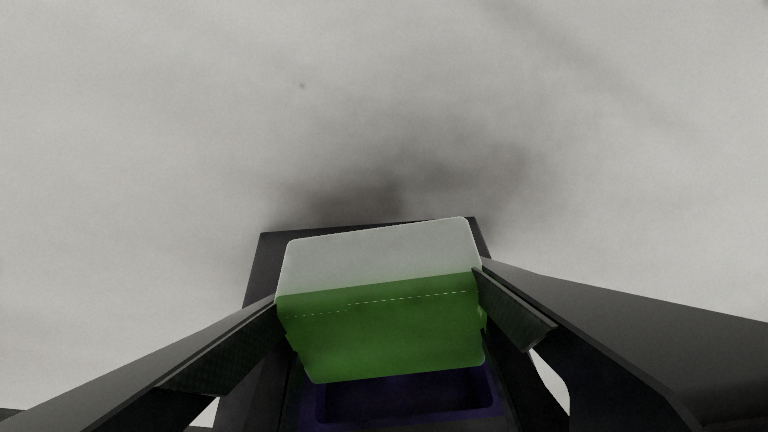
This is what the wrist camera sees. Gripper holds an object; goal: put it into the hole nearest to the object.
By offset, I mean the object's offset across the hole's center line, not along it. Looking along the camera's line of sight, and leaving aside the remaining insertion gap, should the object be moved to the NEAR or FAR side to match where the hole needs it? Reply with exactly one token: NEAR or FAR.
NEAR
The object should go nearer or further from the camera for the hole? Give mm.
Nearer, 6.8 mm.
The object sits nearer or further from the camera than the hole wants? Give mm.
Further, 6.8 mm.
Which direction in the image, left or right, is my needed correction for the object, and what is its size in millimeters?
Right, 1.8 mm
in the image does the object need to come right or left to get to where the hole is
right
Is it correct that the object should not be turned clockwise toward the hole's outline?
Yes
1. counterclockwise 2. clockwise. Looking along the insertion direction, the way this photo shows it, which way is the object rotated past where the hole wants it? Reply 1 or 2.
2
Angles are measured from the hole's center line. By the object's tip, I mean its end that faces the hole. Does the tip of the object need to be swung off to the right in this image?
No.
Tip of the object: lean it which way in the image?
Left
